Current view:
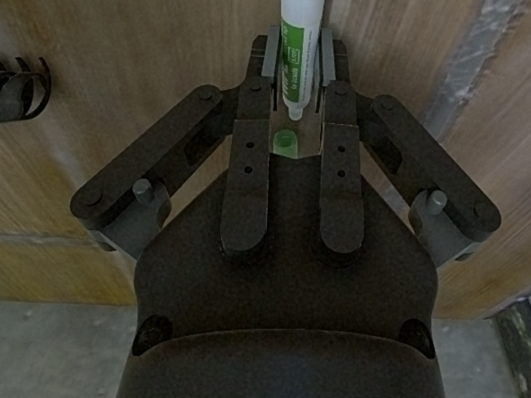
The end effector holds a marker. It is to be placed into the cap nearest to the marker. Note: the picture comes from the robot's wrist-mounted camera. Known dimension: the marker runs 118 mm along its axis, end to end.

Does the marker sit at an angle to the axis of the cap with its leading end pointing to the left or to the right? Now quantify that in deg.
left, 0.9 deg
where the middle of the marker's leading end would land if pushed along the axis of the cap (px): [293, 133]
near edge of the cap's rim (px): [285, 147]
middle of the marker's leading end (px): [293, 120]
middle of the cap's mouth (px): [285, 138]
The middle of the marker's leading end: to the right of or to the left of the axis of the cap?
right
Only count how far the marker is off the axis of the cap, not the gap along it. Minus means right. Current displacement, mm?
-5.4 mm
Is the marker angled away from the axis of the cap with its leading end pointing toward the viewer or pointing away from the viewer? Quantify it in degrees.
away, 10.9 deg
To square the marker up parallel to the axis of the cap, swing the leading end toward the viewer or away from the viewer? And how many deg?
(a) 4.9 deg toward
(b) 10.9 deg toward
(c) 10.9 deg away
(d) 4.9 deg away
b
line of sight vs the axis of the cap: 35.8 deg
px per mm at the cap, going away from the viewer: 1.2
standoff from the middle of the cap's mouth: 13.8 mm
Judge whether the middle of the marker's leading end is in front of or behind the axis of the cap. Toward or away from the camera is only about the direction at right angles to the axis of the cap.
behind
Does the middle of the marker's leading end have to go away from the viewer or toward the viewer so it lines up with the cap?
toward
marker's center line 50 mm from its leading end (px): [296, 76]
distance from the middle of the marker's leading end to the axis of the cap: 6.9 mm
